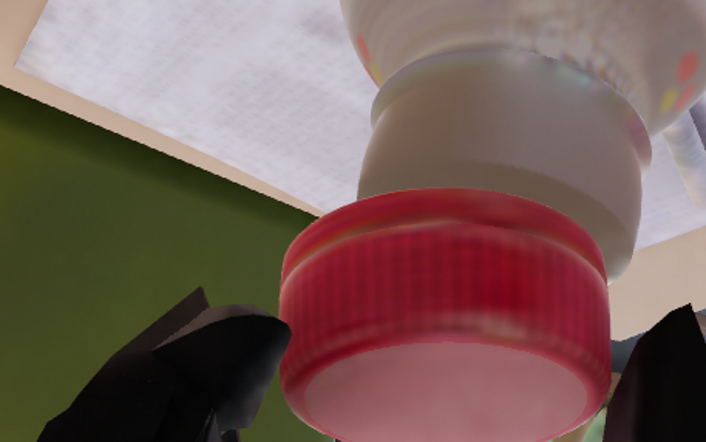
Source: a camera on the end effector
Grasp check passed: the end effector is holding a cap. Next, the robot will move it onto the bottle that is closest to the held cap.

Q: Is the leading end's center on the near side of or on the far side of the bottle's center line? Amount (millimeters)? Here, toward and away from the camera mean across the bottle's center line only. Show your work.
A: Leading end at [442, 274], bottle at [491, 237]
Gap along the axis ≈ 7.3 mm
Pushed straight on, it lands at [452, 225]
Its miss has a component of 4.2 px to the near side
Scale that way ≈ 3.5 px/mm
Offset = 4.2 / 3.5 = 1.2 mm
=> 1.2 mm to the near side

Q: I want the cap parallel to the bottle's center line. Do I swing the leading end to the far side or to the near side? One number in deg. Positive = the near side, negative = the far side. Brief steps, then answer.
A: Leading end at [442, 274]
10 mm back along its center line: [443, 345]
If it were straight, that would be at [428, 346]
The difference has a component of 2.2 px to the near side
At about 3.01 px/mm, that's 2.2 / 3.01 = 0.7 mm
Its back end leans asin(0.7 / 10) = 4° that way, so its leading end points to the far side
=> 4

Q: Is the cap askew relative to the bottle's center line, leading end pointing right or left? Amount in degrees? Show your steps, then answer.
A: Leading end at [442, 274]
10 mm back along its center line: [443, 345]
If it were straight, that would be at [428, 346]
The difference has a component of 15.4 px right
At about 8.08 px/mm, that's 15.4 / 8.08 = 1.9 mm
Its back end leans asin(1.9 / 10) = 11° that way, so its leading end points left
=> 11° left
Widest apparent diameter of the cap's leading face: 321 px
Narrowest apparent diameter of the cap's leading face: 159 px
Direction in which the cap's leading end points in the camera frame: [0.01, -0.79, 0.61]
